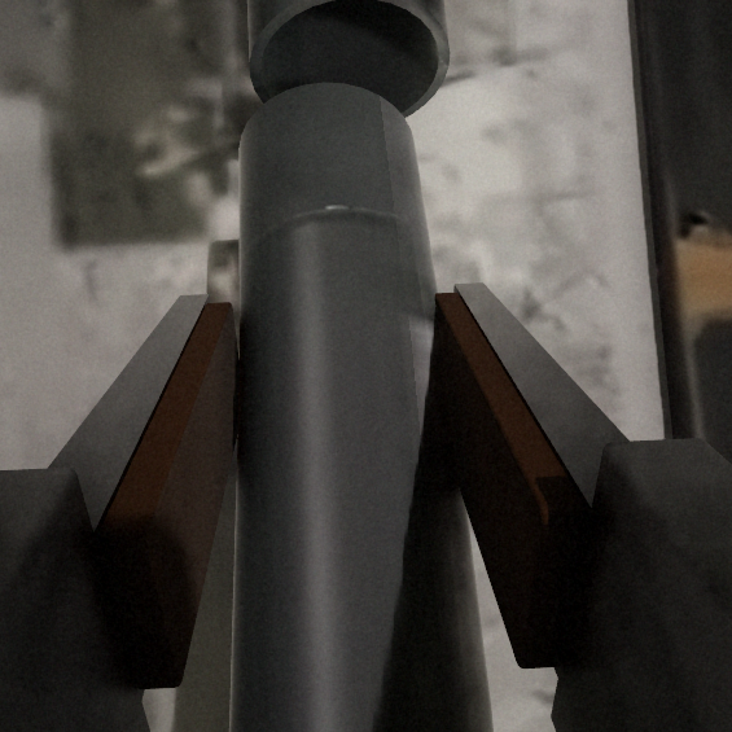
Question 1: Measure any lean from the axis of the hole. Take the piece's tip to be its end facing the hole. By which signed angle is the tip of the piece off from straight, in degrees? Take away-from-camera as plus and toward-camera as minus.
+14°
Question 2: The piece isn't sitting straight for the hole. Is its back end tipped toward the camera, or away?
Toward
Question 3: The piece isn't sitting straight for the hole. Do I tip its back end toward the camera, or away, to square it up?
Away
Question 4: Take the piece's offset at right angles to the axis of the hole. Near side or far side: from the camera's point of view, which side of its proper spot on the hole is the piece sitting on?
Near side
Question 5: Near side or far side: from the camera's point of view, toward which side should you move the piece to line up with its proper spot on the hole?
Far side
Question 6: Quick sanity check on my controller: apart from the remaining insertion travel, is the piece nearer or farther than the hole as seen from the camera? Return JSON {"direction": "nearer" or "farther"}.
{"direction": "nearer"}
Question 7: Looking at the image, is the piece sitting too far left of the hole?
Yes
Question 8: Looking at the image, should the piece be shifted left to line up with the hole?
No
